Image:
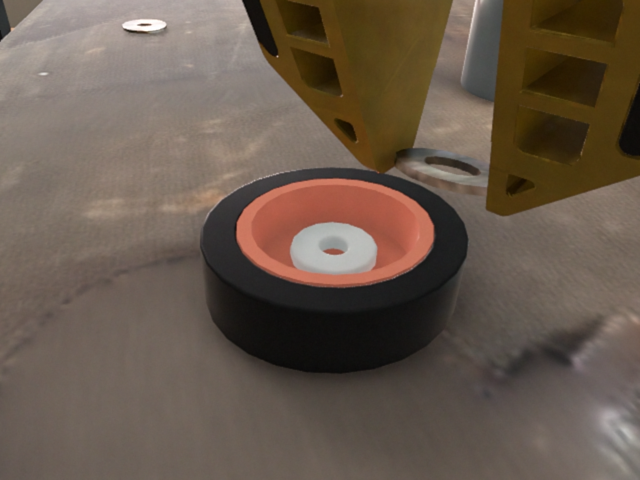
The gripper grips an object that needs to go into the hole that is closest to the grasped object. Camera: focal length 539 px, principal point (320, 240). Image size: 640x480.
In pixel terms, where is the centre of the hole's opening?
(335, 223)
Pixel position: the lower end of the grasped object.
(449, 174)
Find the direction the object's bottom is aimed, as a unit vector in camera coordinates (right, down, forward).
[-0.17, 0.89, 0.42]
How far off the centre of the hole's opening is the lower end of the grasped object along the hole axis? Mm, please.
21.2 mm
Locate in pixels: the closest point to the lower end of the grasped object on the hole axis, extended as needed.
(340, 151)
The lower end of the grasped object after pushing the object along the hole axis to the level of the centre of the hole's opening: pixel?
(435, 248)
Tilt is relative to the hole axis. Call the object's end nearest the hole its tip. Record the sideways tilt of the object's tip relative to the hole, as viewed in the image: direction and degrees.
Left, 6.0°
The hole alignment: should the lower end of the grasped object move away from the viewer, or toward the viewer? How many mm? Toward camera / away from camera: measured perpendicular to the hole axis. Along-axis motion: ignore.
5.9 mm away
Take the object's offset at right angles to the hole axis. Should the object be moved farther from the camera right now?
Yes
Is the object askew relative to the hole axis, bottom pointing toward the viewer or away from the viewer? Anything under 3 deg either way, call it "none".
Toward
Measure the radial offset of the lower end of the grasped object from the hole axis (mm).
27.0
